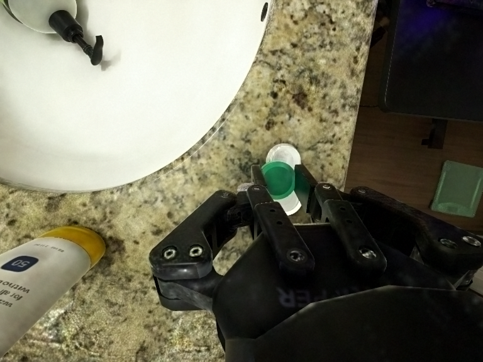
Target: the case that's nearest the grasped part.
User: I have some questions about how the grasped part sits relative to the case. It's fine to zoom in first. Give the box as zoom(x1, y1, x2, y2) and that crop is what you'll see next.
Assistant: zoom(210, 120, 330, 240)
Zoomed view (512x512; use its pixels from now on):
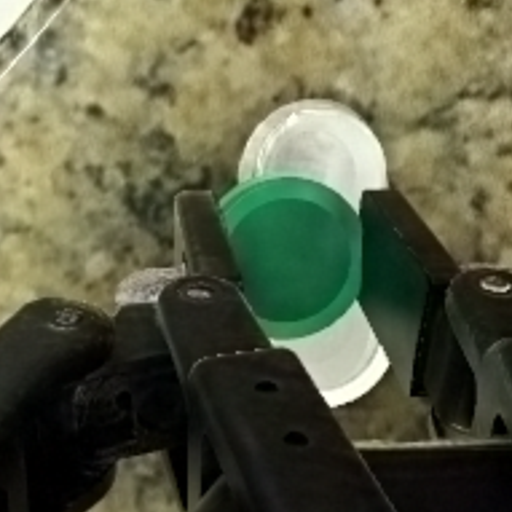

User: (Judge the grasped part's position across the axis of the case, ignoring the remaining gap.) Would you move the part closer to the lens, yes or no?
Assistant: No

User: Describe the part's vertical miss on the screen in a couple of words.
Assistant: Too far down

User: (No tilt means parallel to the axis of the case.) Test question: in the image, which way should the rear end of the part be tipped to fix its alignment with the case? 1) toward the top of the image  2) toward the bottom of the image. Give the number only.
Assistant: 1

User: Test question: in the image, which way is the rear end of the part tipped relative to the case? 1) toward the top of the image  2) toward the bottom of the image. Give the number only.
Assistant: 2

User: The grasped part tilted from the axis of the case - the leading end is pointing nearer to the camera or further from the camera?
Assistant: further

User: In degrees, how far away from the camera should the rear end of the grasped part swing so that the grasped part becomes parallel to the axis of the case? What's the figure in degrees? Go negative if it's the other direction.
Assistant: +5
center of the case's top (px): (324, 176)
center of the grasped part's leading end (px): (278, 251)
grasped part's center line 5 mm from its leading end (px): (283, 256)
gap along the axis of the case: 9 mm
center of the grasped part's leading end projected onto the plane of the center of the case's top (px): (264, 245)
